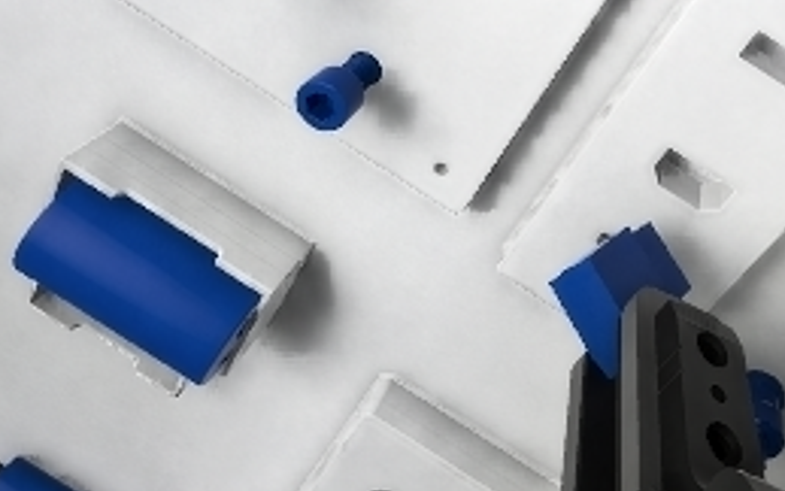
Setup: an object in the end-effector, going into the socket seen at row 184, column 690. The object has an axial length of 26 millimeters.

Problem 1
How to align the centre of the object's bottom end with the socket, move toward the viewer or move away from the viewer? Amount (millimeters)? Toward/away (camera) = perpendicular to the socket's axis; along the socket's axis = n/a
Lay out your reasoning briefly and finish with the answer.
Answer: Leading end at (658, 261), socket at (690, 184)
Gap along the axis ≈ 13.5 mm
Pushed straight in, it lands at (664, 222)
Its miss has a component of 42.6 px away from the viewer
Scale that way ≈ 3.53 px/mm
Offset = 42.6 / 3.53 = 12.1 mm
Answer: Toward, 12.1 mm

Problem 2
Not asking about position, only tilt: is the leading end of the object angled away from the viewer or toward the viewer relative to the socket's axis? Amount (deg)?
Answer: Away, 11 degrees

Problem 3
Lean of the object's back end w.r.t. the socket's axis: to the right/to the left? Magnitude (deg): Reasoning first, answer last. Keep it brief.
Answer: Leading end at (658, 261)
20 mm back along its center line: (612, 303)
If it were straight, that would be at (645, 331)
The difference has a component of 37.1 px to the left
At about 5.06 px/mm, that's 37.1 / 5.06 = 7.3 mm
Its back end leans asin(7.3 / 20) = 21° that way, so its leading end points to the right
Answer: Left, 21 degrees

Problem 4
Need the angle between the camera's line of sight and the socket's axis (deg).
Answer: 35 degrees
